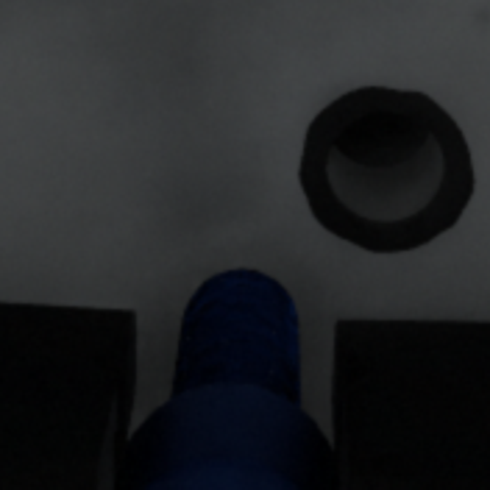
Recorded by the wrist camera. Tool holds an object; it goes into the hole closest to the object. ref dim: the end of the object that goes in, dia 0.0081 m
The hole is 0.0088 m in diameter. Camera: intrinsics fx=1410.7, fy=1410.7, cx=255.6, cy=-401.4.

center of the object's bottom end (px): (240, 323)
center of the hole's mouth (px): (385, 170)
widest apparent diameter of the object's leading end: 120 px
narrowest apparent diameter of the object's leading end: 115 px
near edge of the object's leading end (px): (239, 263)
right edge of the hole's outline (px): (445, 169)
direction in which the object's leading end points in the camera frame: [0.02, 0.04, 1.00]
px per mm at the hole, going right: 13.4
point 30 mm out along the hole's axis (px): (419, 422)
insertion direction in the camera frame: [0.03, -0.05, 1.00]
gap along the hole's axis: 7.6 mm
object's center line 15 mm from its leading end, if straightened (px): (230, 465)
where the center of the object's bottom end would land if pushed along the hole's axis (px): (245, 267)

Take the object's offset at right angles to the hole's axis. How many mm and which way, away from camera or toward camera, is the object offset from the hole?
7.4 mm away from the camera.

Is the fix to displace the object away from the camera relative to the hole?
No

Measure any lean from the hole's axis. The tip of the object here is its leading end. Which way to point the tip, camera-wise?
Toward the camera.

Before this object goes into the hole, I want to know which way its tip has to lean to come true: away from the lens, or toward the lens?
Toward the lens

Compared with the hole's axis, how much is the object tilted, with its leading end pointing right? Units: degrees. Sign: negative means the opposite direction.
-0.6
